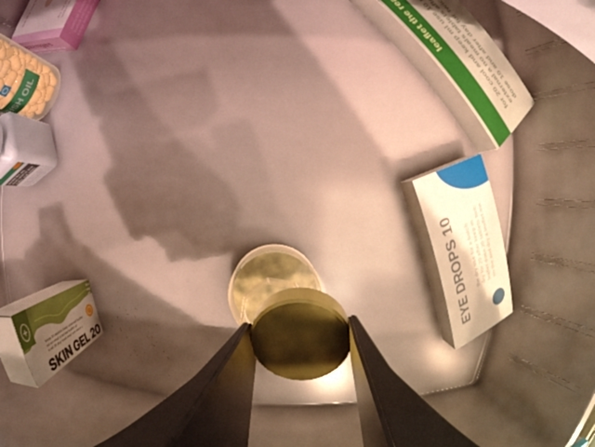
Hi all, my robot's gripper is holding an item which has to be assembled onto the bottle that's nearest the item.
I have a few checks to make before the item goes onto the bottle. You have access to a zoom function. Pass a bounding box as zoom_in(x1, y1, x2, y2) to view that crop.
zoom_in(220, 220, 440, 440)
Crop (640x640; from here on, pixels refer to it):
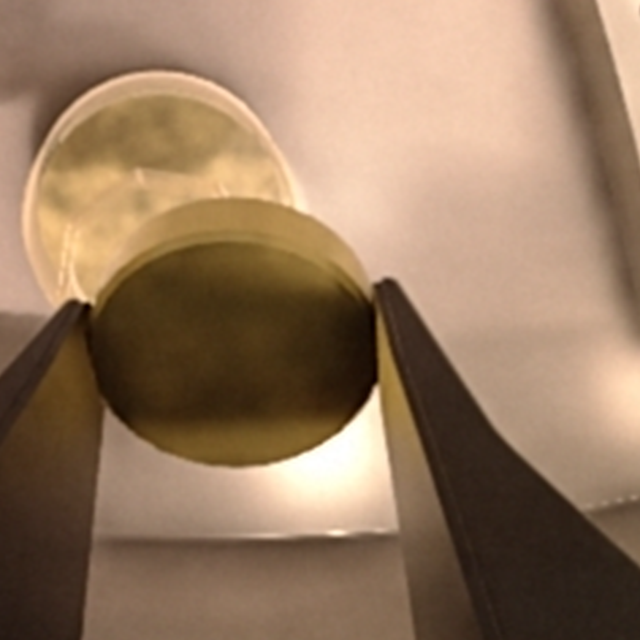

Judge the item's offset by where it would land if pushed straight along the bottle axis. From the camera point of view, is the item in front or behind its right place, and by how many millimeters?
Behind, 2.4 mm

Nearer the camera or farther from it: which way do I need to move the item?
Nearer the camera.

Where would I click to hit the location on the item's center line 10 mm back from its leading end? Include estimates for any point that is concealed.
(232, 365)

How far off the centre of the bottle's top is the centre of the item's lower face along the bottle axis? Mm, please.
12.0 mm

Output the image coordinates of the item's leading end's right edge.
(376, 310)

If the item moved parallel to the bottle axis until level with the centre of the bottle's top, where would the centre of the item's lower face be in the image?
(227, 287)

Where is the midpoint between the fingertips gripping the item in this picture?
(225, 306)

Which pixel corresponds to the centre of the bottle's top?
(162, 279)

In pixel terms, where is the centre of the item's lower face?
(235, 321)

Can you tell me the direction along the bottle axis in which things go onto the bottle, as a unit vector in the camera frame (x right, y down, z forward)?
[-0.08, -0.08, 0.99]

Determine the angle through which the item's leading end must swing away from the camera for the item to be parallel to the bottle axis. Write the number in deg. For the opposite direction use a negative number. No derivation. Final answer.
+7

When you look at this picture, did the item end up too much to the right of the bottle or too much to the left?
right

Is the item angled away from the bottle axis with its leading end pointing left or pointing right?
Right

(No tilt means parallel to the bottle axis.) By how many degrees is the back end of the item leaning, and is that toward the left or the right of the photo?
8°, toward the left.

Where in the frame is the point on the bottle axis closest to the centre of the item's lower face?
(164, 314)
